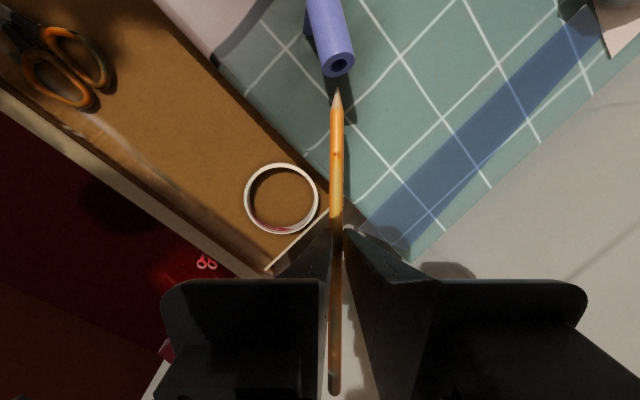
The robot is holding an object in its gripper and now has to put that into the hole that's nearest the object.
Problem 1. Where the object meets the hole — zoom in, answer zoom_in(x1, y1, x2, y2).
zoom_in(280, 40, 390, 150)
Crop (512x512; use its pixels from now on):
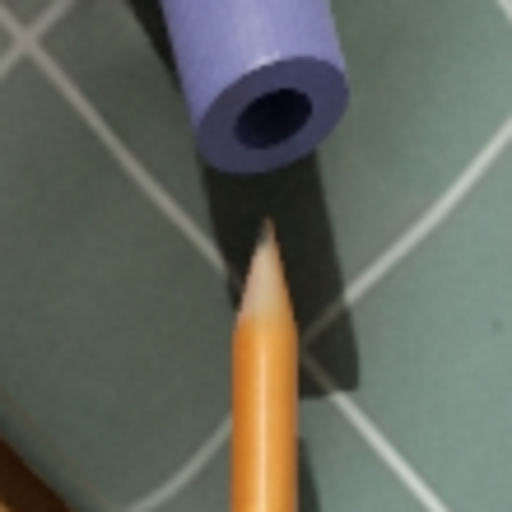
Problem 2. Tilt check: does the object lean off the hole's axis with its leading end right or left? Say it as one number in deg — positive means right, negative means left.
14
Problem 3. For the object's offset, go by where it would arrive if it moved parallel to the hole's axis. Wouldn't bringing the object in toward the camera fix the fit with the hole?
Yes
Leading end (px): (266, 215)
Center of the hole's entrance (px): (272, 120)
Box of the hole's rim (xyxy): [234, 88, 311, 148]
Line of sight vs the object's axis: 61°
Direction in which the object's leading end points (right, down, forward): [0.01, -1.00, -0.01]
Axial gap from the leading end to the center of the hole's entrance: 7.0 mm
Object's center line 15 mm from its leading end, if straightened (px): (297, 338)
